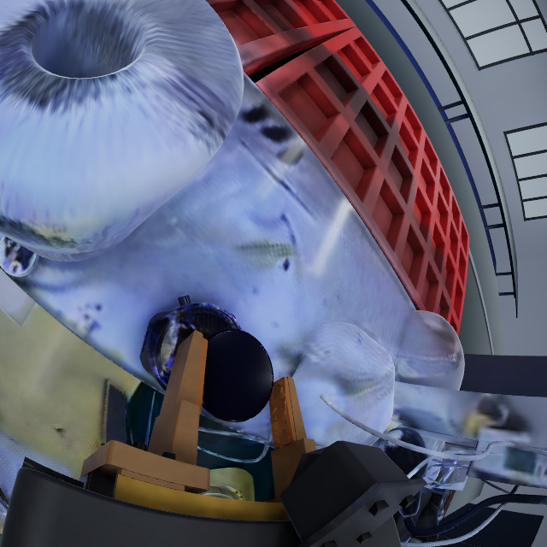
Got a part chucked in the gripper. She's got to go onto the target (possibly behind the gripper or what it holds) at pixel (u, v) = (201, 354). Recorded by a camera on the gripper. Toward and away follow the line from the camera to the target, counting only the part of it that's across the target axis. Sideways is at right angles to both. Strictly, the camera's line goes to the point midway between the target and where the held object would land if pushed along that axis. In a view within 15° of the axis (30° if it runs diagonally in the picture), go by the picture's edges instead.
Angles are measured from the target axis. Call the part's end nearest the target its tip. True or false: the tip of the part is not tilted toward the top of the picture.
True

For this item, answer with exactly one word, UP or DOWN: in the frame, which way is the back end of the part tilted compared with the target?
UP

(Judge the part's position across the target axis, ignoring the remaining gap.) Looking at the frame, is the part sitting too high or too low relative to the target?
Too low

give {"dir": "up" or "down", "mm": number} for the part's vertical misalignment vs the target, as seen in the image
{"dir": "down", "mm": 3}

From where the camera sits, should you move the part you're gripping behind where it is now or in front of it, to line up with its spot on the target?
In front

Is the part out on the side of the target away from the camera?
Yes
